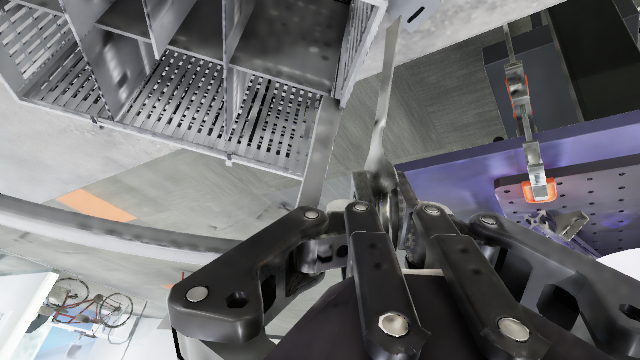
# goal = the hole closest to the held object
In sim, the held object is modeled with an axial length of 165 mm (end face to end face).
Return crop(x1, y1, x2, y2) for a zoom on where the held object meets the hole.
crop(360, 0, 460, 100)
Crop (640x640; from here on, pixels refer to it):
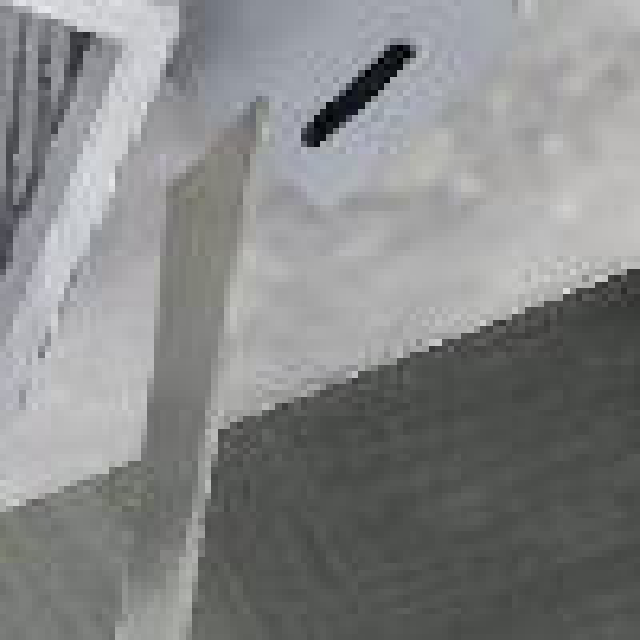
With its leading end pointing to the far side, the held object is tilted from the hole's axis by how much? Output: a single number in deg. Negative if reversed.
-1
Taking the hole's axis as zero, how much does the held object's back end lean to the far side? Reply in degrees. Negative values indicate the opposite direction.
1
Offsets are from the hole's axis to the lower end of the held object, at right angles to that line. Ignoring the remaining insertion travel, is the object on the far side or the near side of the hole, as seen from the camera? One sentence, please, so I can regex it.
It is on the near side.
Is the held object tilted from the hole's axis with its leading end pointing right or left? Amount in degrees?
1 degree left
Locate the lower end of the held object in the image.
[218, 145]
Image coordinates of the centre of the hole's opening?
[356, 95]
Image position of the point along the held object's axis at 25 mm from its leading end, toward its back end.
[206, 297]
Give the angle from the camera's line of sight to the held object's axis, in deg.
33
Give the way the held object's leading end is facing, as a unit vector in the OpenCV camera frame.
[0.16, -0.84, 0.52]
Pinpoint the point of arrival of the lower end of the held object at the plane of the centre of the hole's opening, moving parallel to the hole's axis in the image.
[226, 60]
